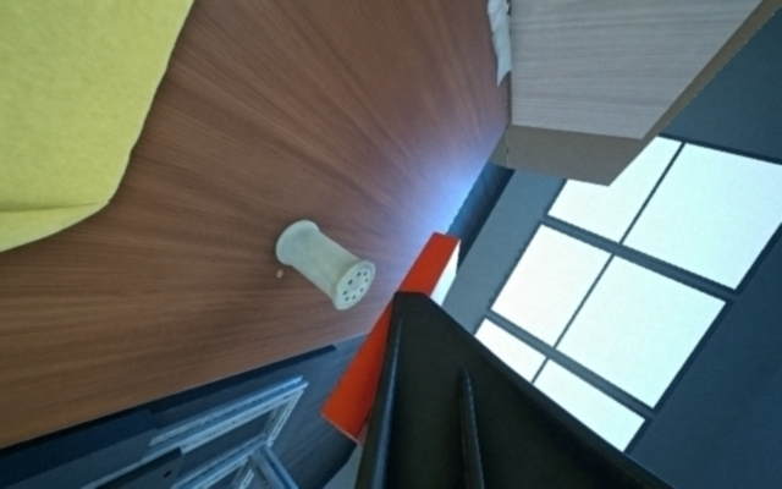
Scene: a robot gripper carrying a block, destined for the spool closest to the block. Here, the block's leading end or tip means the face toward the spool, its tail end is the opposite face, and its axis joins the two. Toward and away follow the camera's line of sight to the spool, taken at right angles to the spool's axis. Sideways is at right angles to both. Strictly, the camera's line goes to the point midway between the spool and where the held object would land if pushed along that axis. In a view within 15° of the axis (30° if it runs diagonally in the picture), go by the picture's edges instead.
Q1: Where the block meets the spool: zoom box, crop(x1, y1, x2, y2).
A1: crop(260, 180, 560, 480)
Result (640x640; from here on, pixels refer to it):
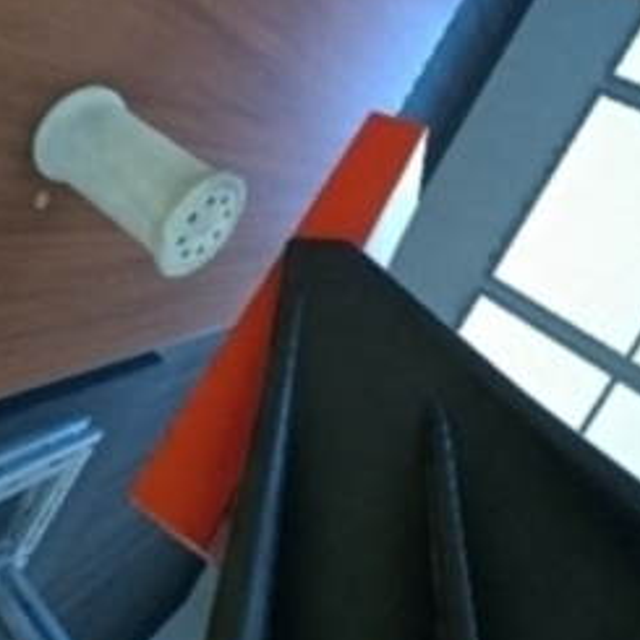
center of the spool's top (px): [206, 227]
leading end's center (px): [285, 292]
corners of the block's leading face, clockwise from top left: [371, 108], [368, 186], [171, 534], [125, 495]
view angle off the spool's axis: 63°
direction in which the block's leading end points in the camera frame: [-0.87, -0.29, 0.40]
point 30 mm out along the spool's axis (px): [303, 299]
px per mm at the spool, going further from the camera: 1.9
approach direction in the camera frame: [-0.77, -0.46, 0.44]
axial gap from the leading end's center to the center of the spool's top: 29.1 mm
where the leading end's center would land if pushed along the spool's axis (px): [185, 217]
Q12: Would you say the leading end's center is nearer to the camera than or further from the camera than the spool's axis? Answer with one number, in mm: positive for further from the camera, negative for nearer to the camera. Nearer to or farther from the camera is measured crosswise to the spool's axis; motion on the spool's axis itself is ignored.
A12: -11.3
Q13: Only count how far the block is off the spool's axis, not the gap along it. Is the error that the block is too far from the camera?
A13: No
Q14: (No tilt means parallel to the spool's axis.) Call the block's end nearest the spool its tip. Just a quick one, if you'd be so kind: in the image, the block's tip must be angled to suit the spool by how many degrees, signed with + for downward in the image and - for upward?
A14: -11°
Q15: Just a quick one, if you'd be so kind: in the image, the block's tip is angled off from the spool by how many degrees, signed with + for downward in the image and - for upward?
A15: +11°
